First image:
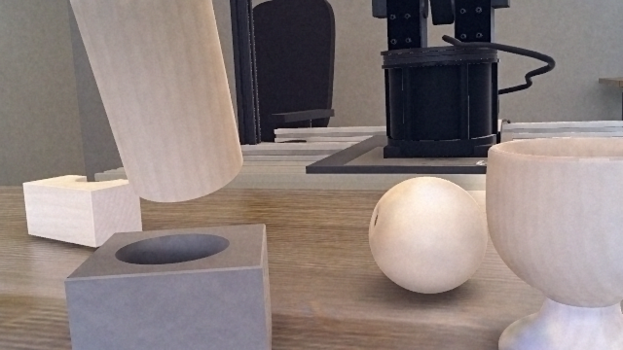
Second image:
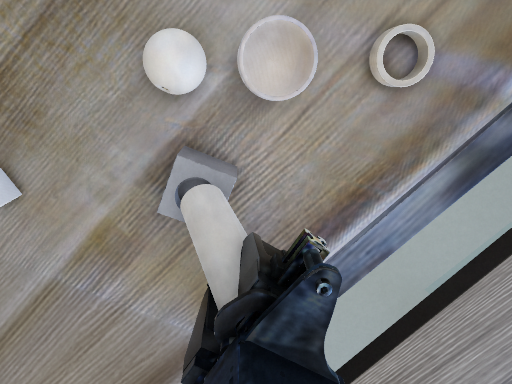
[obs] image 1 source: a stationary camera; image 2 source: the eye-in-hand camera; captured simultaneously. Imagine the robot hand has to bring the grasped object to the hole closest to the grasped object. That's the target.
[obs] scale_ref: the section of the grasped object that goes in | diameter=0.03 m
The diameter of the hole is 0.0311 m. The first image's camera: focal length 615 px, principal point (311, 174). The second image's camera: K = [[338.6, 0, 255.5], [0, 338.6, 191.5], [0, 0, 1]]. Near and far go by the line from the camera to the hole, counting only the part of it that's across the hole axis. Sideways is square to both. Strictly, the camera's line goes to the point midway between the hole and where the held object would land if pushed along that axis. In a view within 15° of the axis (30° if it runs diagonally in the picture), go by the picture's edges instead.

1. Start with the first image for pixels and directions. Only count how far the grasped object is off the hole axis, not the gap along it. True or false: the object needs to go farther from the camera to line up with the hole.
True
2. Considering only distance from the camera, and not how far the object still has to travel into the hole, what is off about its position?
It is too close to the camera
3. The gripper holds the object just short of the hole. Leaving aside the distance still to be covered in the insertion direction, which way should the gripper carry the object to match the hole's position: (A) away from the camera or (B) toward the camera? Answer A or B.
A
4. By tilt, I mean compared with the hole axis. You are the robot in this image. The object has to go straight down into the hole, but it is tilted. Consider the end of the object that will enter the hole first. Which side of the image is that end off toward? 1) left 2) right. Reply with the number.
2
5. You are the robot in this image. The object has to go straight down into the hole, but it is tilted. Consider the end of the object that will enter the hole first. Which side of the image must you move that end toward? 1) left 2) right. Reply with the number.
1
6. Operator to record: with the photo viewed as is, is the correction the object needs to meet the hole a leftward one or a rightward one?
Leftward
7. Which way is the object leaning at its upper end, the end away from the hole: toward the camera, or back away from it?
Toward the camera
